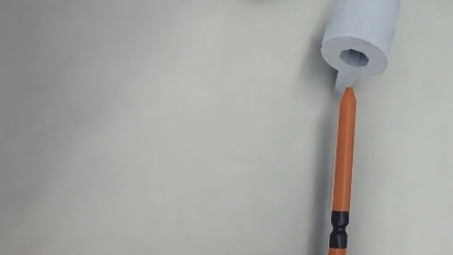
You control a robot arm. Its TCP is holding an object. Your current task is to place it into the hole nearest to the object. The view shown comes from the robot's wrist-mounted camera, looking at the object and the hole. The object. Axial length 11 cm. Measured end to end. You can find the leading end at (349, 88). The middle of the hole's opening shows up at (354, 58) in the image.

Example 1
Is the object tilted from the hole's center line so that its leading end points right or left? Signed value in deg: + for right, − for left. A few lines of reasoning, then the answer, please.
Leading end at (349, 88)
50 mm back along its center line: (339, 215)
If it were straight, that would be at (319, 211)
The difference has a component of 21.3 px right
At about 2.76 px/mm, that's 21.3 / 2.76 = 7.7 mm
Its tail end leans asin(7.7 / 50) = 9° that way, so its leading end points left
Answer: -9

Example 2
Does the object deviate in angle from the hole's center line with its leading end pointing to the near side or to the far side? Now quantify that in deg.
6° to the near side

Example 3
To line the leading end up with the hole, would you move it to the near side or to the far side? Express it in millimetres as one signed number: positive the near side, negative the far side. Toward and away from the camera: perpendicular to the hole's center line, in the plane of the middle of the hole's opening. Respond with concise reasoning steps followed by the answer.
Leading end at (349, 88), hole at (354, 58)
Gap along the axis ≈ 9.9 mm
Pushed straight in, it lands at (354, 67)
Its miss has a component of 8.4 px to the far side
Scale that way ≈ 1.33 px/mm
Offset = 8.4 / 1.33 = 6.3 mm
Answer: 6.3
